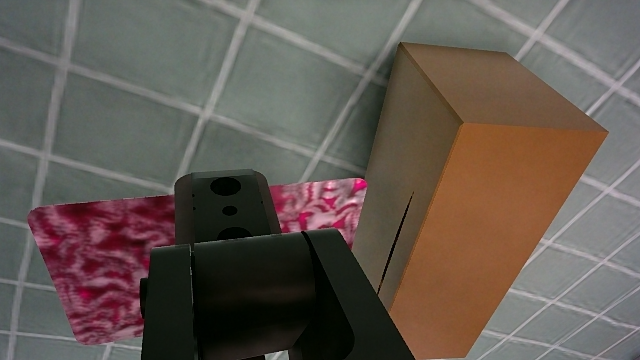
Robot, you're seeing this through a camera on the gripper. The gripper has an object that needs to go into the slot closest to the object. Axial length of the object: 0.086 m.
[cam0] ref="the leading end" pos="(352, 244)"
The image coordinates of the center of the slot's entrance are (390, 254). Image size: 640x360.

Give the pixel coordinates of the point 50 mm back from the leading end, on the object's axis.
(196, 267)
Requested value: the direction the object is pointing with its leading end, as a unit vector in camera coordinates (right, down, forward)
[0.95, -0.08, 0.30]
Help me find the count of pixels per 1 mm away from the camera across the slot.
1.0
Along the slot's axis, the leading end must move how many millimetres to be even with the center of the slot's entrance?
15.5 mm
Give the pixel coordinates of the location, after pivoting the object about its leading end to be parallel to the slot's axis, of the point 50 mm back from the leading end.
(196, 243)
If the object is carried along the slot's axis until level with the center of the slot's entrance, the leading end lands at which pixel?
(397, 245)
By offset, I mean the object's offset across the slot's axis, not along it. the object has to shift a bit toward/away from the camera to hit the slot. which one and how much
away, 6.7 mm
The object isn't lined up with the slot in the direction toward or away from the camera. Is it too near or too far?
Too near
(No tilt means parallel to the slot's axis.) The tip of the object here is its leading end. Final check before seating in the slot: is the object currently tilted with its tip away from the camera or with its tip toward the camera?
It is tilted with its tip 6° away from the camera.
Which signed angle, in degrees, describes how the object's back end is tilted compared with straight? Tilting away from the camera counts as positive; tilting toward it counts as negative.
-6°
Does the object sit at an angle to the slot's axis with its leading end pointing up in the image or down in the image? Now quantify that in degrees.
Up, 8 degrees
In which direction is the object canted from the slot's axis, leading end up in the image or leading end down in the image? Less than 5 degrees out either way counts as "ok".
Up
